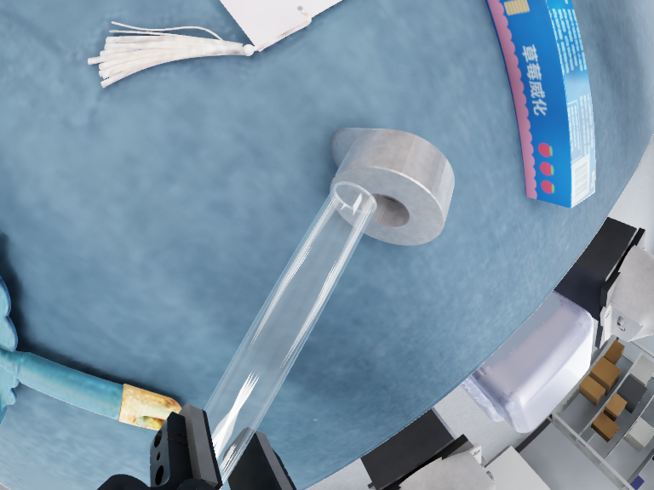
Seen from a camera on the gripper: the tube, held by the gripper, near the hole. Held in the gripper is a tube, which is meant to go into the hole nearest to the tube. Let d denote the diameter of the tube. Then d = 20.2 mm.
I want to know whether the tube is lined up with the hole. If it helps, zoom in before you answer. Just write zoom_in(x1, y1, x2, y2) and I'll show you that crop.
zoom_in(170, 20, 460, 310)
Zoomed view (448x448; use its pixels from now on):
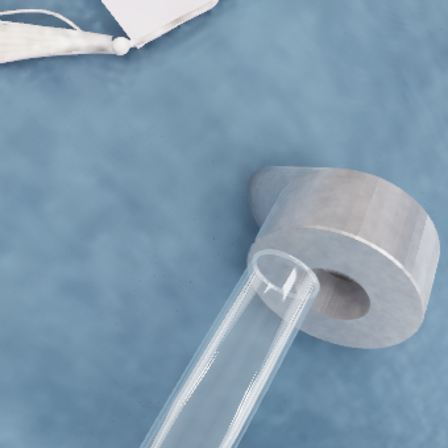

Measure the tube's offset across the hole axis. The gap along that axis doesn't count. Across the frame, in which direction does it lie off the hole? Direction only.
left

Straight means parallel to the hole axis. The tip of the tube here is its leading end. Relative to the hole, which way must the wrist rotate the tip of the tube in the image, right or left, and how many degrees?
Left, 3 degrees

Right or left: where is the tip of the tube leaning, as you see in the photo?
right

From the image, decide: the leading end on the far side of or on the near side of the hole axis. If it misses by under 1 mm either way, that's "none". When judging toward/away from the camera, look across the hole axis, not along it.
near side

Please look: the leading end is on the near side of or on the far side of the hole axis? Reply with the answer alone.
near side

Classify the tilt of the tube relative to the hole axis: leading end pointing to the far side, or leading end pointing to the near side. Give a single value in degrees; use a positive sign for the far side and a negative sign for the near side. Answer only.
-5

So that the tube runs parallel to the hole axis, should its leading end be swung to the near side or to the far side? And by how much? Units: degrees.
far side, 5 degrees

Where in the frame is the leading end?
(286, 273)

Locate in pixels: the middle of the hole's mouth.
(332, 295)

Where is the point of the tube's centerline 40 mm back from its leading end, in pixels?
(215, 400)

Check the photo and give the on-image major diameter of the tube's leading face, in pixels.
74 px

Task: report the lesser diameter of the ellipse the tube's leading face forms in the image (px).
37 px

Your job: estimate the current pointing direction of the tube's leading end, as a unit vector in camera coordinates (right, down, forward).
[0.46, -0.82, 0.33]

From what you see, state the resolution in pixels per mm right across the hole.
3.4

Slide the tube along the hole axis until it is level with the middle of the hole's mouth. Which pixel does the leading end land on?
(292, 260)
